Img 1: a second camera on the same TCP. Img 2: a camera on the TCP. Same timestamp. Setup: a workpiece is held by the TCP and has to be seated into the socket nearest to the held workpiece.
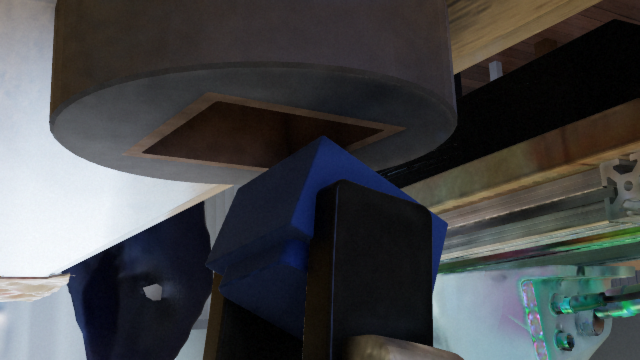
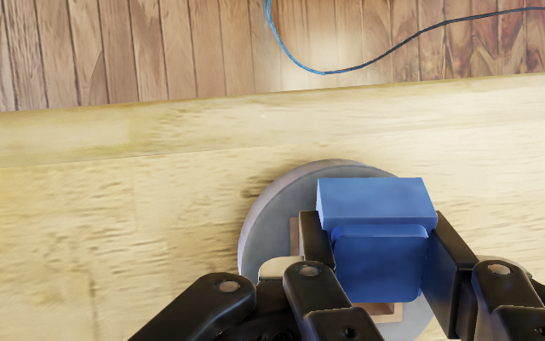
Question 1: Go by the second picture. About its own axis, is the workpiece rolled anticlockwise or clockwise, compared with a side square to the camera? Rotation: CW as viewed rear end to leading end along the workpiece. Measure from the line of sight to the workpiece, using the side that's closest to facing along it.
clockwise

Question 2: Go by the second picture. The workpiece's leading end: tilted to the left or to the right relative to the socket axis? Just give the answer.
right

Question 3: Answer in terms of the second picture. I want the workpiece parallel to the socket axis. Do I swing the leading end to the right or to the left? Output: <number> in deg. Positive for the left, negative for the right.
5

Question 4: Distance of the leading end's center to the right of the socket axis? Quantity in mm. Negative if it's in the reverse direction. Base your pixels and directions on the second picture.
3.0

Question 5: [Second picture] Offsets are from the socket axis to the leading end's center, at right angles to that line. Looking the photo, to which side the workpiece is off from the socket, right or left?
Right

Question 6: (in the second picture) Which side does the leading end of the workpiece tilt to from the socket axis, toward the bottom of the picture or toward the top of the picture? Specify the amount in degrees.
up, 27°

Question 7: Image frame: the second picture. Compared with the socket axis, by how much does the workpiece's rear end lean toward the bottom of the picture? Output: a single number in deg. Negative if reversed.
27

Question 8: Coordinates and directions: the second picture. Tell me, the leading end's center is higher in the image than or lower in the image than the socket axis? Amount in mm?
higher, 20.2 mm

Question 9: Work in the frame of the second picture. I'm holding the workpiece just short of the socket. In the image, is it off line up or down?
up
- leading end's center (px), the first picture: (338, 205)
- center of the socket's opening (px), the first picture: (259, 142)
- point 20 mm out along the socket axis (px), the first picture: (261, 249)
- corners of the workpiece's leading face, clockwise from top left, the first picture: (237, 188), (323, 133), (449, 223), (350, 260)
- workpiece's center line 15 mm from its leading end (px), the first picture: (317, 268)
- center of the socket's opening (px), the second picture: (347, 270)
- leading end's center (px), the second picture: (365, 217)
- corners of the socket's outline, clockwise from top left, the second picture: (298, 225), (394, 220), (394, 314), (300, 320)
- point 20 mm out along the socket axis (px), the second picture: (363, 290)
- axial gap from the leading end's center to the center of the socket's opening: 9.7 mm
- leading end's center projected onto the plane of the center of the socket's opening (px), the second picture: (356, 212)
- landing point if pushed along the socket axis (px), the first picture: (336, 158)

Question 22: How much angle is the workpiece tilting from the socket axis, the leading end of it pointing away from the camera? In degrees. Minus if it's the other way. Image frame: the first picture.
21

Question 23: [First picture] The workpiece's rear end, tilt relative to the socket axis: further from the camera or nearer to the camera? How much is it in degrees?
nearer, 21°

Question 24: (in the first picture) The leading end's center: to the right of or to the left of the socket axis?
right
